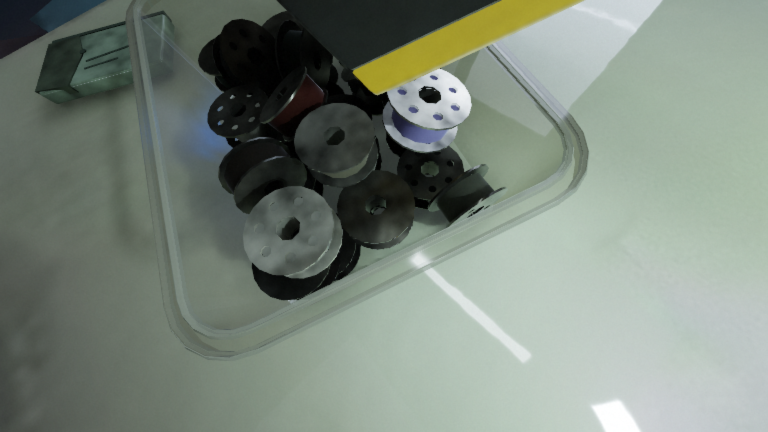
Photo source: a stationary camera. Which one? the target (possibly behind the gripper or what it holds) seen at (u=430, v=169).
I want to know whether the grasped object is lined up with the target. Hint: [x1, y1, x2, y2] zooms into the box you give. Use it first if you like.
[340, 70, 510, 240]
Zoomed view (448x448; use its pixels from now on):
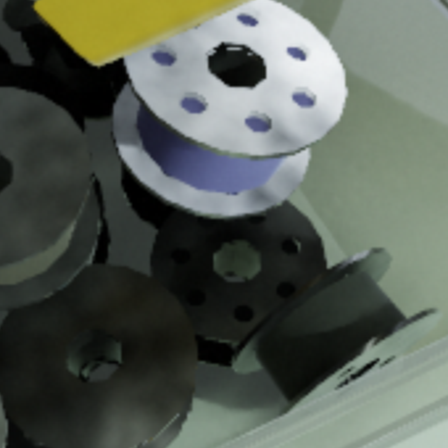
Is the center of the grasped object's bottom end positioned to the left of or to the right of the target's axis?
Left
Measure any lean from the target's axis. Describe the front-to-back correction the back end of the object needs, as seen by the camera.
Leaning toward the camera
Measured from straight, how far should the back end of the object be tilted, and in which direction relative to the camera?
6°, toward the camera
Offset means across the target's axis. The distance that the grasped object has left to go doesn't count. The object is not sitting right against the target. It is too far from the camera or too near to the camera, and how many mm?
Too far from the camera, by 6.4 mm.
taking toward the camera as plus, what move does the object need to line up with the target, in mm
+6.4 mm
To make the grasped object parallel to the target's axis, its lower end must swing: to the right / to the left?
Right
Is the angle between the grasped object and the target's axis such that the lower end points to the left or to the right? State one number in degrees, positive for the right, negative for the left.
-12
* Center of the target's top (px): [237, 261]
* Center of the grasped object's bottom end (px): [210, 136]
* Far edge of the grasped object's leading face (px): [219, 65]
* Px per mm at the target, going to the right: 8.4
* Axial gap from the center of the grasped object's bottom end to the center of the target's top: 13.6 mm
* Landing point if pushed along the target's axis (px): [204, 211]
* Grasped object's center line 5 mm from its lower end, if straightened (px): [213, 100]
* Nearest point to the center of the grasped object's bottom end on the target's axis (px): [250, 192]
